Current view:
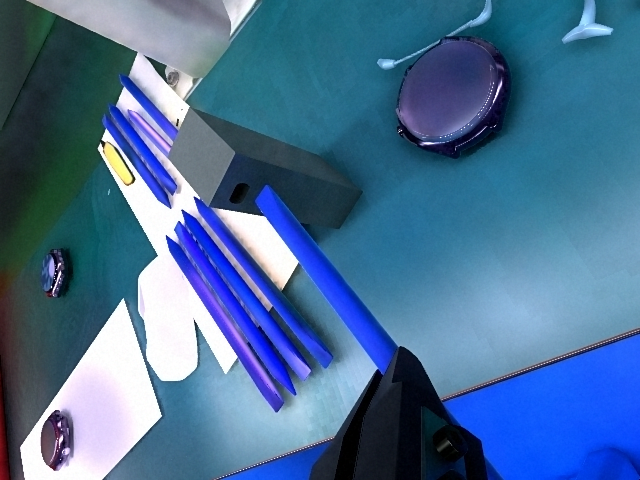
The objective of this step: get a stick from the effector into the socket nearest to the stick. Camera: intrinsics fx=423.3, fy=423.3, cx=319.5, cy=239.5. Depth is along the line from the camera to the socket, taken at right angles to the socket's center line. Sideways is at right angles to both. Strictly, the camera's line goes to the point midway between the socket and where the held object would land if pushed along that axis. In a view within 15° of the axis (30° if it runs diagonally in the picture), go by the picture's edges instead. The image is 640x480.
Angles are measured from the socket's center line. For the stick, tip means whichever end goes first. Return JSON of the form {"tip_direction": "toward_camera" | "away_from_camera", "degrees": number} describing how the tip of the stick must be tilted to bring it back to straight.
{"tip_direction": "away_from_camera", "degrees": 4.9}

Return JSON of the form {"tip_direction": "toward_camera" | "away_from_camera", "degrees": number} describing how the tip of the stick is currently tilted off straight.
{"tip_direction": "toward_camera", "degrees": 4.9}

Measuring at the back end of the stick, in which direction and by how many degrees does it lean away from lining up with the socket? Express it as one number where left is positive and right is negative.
+5.1°

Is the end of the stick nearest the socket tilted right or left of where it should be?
right

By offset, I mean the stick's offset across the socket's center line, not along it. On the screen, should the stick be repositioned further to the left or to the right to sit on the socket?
It should be repositioned further to the left.

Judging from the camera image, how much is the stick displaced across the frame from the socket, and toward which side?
6.1 mm toward the right
